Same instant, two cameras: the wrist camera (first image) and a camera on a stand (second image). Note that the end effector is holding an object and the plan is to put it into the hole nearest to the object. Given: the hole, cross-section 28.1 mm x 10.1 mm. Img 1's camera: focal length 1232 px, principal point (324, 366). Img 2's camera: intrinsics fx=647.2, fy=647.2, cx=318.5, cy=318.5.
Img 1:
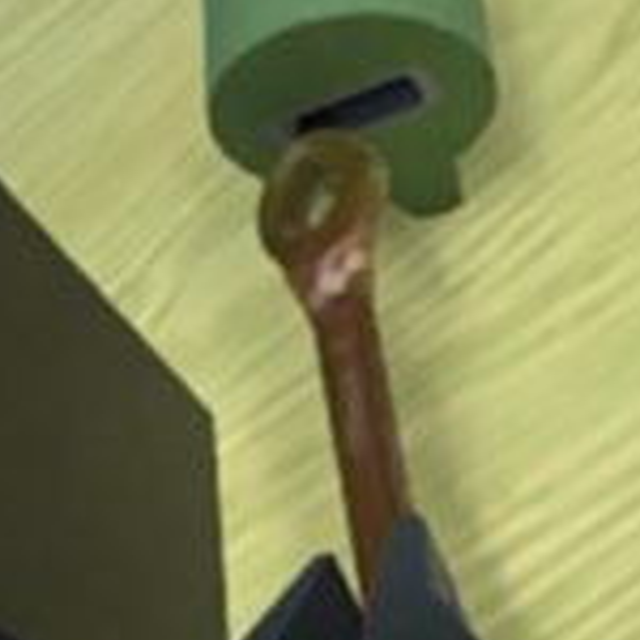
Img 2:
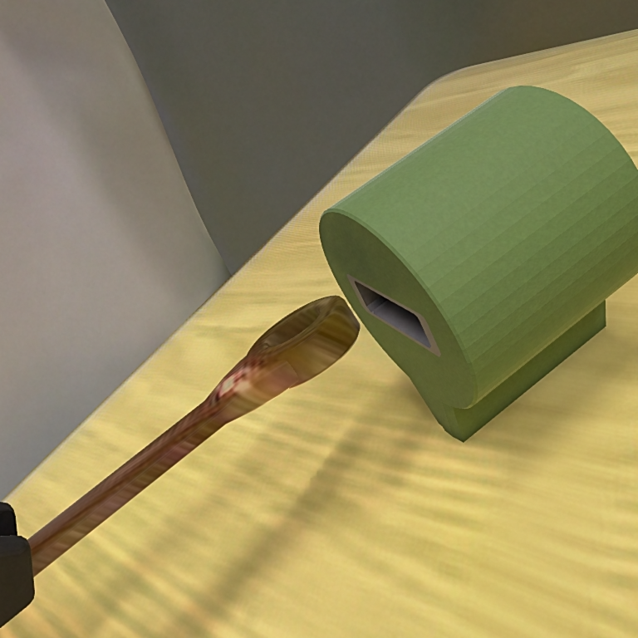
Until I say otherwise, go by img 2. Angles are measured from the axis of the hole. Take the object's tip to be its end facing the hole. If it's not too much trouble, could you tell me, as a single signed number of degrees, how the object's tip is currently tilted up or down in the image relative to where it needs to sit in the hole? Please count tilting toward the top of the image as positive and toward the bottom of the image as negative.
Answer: +2°
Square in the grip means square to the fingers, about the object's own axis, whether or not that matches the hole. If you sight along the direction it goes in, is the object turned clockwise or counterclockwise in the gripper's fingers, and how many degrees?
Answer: Counterclockwise, 23 degrees
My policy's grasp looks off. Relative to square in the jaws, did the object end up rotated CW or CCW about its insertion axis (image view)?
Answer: CCW
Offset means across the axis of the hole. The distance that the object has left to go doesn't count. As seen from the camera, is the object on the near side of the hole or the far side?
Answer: far
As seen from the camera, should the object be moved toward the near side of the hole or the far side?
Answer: near
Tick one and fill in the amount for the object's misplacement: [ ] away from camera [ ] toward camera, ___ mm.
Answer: Away from camera, 5 mm
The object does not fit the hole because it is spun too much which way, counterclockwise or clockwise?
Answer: counterclockwise
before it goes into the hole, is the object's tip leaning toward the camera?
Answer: no
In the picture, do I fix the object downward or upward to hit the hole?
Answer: Fix it downward in the picture.
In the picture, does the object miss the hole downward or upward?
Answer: It misses upward in the picture.
